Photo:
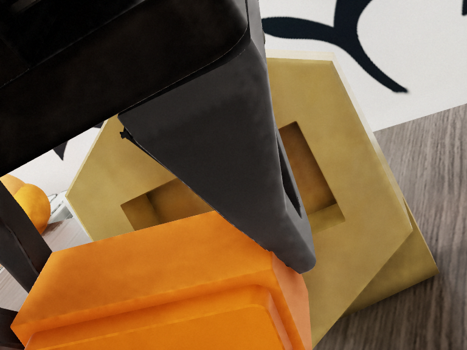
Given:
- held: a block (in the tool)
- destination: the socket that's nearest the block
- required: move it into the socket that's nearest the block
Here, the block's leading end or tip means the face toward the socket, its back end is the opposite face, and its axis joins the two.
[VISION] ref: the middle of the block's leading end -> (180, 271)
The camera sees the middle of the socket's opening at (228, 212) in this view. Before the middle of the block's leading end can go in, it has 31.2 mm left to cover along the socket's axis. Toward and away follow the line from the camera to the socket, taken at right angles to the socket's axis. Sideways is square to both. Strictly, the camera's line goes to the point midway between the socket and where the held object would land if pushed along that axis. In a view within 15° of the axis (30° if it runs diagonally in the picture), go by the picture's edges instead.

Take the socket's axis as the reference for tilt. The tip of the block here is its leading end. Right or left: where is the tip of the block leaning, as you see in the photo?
left
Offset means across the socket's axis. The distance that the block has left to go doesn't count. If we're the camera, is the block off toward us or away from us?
away from us
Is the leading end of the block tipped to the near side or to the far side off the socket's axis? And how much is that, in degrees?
9 degrees to the near side
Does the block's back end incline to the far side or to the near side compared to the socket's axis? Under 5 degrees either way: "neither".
far side
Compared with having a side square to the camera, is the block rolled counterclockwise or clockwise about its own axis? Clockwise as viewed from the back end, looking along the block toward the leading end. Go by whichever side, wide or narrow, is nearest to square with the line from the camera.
counterclockwise
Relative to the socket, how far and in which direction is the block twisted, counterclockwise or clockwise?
It's twisted 10° clockwise.
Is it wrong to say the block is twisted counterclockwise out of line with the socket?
Yes
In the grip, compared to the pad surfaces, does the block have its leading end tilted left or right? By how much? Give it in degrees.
1 degree right
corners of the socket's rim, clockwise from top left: (119, 205), (296, 120), (346, 221), (170, 292)
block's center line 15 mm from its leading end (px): (171, 309)
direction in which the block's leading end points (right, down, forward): [0.07, -0.50, 0.86]
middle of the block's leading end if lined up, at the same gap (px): (206, 252)
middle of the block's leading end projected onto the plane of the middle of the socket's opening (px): (206, 229)
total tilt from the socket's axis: 15 degrees
